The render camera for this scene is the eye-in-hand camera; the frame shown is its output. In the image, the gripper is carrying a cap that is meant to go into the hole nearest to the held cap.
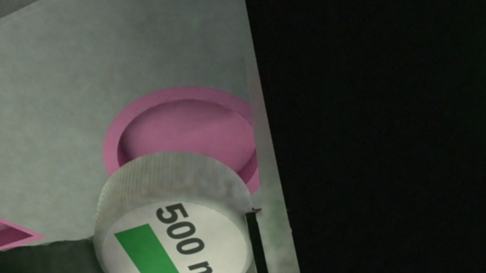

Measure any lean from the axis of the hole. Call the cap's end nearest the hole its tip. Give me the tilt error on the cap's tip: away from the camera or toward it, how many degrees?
Away from the camera, 5°

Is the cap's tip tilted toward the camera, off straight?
No.

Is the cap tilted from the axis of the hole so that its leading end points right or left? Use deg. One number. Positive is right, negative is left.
0

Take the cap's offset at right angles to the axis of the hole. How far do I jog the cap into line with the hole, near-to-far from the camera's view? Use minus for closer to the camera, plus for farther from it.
+9.6 mm

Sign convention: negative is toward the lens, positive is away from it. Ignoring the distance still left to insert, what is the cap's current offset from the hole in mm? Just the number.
-9.6

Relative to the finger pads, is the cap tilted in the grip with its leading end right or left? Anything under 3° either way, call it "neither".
neither
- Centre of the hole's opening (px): (188, 157)
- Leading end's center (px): (175, 212)
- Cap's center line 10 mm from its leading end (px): (174, 246)
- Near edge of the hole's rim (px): (189, 98)
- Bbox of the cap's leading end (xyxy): [98, 150, 252, 264]
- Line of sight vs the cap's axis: 42°
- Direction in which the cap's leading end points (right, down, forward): [0.01, -0.63, 0.78]
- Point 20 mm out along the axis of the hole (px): (189, 213)
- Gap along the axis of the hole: 28.6 mm
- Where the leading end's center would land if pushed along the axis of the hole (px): (176, 128)
